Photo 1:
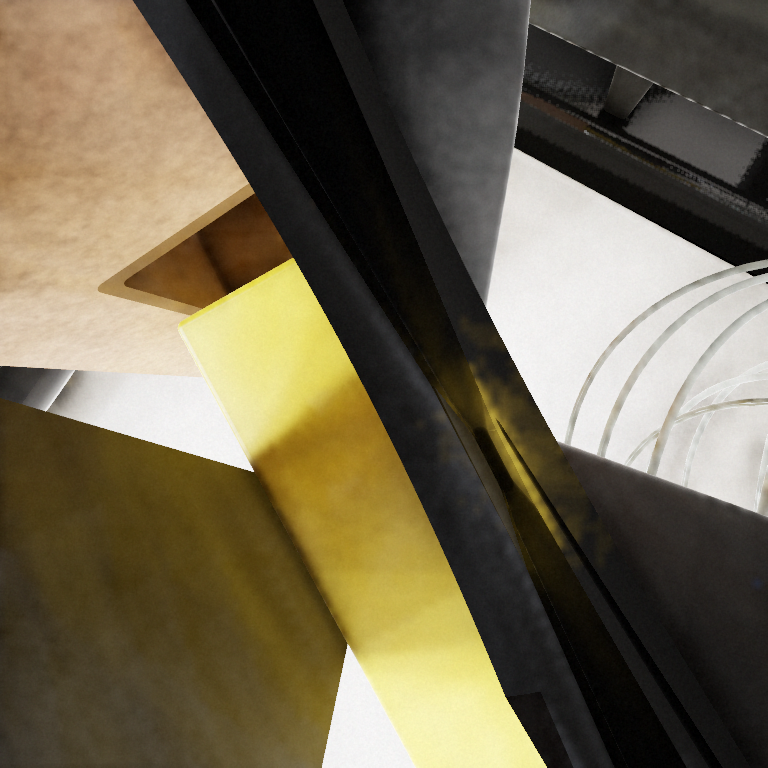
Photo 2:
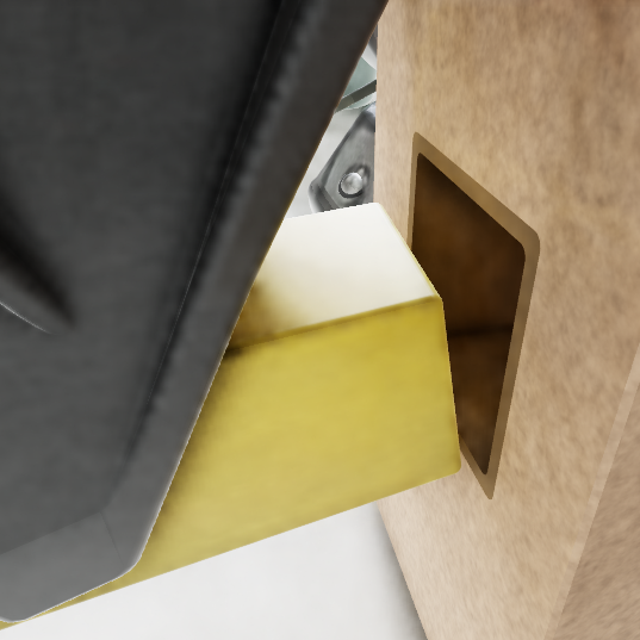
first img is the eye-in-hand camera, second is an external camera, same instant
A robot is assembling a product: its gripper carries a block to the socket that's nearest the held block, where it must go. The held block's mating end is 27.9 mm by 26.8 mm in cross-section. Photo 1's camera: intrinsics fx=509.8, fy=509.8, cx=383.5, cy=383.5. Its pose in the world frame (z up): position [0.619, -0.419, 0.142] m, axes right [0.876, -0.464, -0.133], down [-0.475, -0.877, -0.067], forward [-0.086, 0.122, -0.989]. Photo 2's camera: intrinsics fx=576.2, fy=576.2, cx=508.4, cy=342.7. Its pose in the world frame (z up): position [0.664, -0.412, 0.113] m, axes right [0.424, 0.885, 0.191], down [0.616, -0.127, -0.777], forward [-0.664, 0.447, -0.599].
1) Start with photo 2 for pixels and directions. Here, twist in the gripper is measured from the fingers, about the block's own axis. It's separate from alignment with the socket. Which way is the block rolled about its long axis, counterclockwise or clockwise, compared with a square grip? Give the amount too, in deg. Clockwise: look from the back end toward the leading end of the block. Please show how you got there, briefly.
Across its leading end, its midline runs from [408, 240] to [432, 406]
Square in the fingers, that would run from [408, 240] to [432, 406]
So it's rolled about 0°
Answer: 0°
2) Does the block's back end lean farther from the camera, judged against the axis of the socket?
yes
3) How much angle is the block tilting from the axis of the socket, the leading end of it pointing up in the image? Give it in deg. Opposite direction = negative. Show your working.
Leading end at [421, 332]
20 mm back along its center line: [263, 373]
If it were straight, that would be at [258, 352]
The difference has a component of 22.2 px down in the image
At about 8.38 px/mm, that's 22.2 / 8.38 = 2.6 mm
Its back end leans asin(2.6 / 20) = 7° that way, so its leading end points up in the image
Answer: +7
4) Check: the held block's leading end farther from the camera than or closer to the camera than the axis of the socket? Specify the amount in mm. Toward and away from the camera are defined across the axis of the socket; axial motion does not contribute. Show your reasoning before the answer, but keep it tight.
Photo 2: leading end at [421, 332], socket at [450, 307]
Photo 1: leading end at [290, 280], socket at [277, 250]
Let g be the gap along the axis, d the offset away from photo 2's camera, and s the offset downward in photo 2
s ≈ 2.8 mm
In photo 2 it looks 4.1 mm out along the axis: 0.93 g + 0.36 d - 0.01 s = 4.1
In photo 1 it looks -0.4 mm across the axis (right is positive): -0.68 d + 0.73 s = -0.4
Solving: g = 3.0 mm, d = 3.6 mm
Answer: farther, 3.6 mm
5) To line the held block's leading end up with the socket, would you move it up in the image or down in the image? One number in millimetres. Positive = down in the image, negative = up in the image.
-2.8
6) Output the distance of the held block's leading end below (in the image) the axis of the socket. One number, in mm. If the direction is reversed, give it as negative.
+2.8
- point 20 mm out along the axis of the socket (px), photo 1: [339, 369]
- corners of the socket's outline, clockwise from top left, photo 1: [119, 284], [336, 137], [392, 226], [241, 320]
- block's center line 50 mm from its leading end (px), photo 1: [433, 558]
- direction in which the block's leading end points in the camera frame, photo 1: [-0.45, -0.89, -0.08]
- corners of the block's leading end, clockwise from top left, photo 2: [381, 198], [445, 297], [464, 474], [407, 353]
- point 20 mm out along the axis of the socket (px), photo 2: [286, 324]
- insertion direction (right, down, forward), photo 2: [0.89, -0.13, 0.45]
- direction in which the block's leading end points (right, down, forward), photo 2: [0.92, -0.26, 0.30]
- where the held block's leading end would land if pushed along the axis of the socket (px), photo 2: [443, 329]
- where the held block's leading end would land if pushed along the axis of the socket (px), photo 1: [281, 263]
